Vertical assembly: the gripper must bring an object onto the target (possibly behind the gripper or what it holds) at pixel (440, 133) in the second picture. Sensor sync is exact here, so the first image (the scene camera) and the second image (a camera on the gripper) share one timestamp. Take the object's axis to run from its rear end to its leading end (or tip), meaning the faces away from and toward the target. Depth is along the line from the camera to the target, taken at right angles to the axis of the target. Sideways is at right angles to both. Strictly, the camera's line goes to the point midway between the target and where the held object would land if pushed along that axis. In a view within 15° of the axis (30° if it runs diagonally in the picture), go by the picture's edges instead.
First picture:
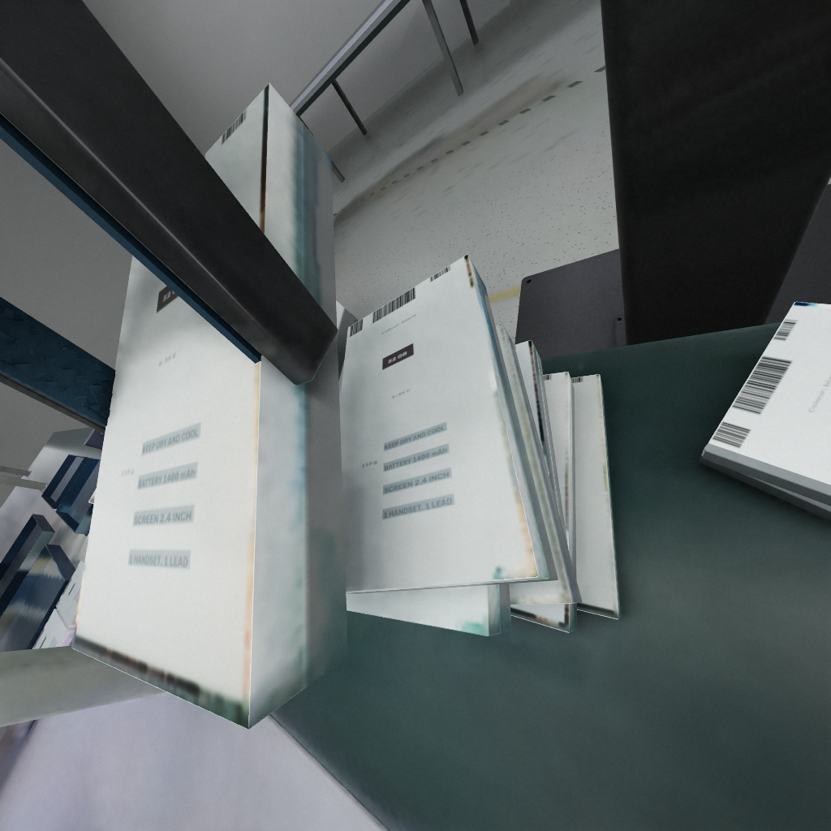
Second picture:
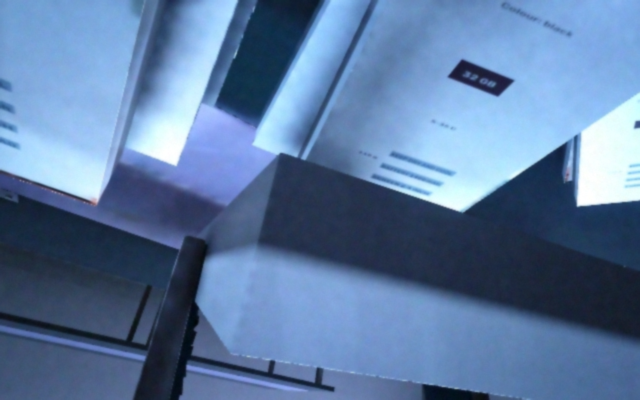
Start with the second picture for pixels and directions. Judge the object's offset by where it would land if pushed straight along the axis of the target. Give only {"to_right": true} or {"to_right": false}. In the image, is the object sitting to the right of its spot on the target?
{"to_right": false}
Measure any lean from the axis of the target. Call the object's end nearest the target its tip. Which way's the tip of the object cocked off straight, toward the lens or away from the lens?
Toward
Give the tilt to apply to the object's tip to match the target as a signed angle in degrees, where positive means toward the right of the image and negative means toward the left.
-6.3°
